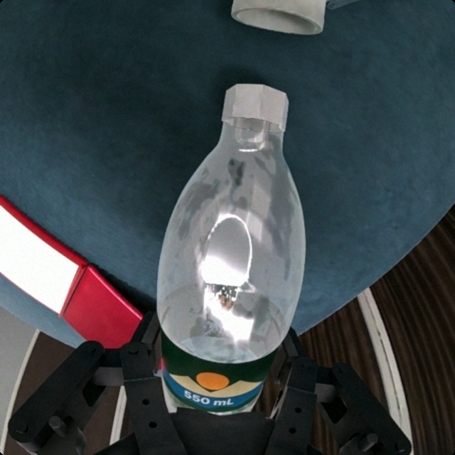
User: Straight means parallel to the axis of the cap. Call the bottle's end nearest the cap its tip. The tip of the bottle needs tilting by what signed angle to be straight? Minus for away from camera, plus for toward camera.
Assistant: +23°

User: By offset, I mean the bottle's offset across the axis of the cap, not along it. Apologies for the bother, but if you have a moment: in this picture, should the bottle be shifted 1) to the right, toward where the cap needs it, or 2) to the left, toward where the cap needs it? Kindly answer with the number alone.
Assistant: 1

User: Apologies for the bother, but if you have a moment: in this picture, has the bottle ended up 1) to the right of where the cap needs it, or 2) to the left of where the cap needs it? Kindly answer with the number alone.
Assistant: 2

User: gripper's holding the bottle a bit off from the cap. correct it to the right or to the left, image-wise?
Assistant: to the right

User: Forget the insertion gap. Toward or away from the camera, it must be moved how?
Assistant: Toward the camera

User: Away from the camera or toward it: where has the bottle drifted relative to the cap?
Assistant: Away from it
